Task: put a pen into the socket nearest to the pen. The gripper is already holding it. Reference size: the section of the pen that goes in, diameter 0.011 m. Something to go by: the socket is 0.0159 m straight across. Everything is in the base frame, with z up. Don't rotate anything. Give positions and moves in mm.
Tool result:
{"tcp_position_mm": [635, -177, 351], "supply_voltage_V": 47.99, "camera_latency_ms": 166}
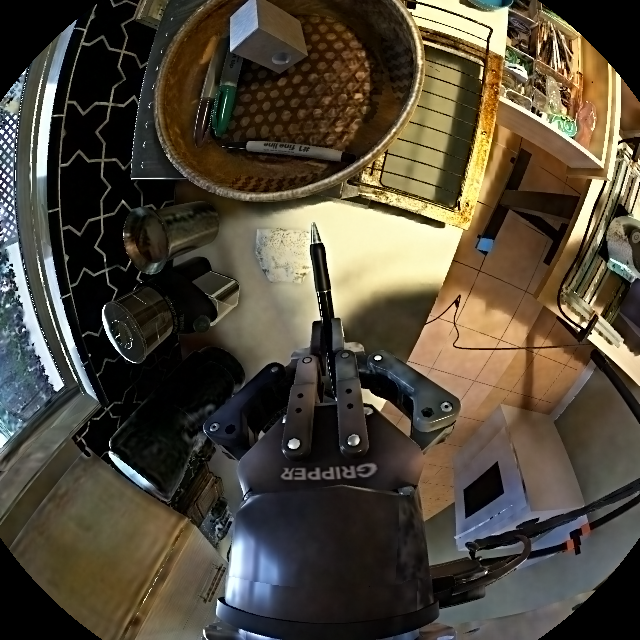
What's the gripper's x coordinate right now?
635 mm
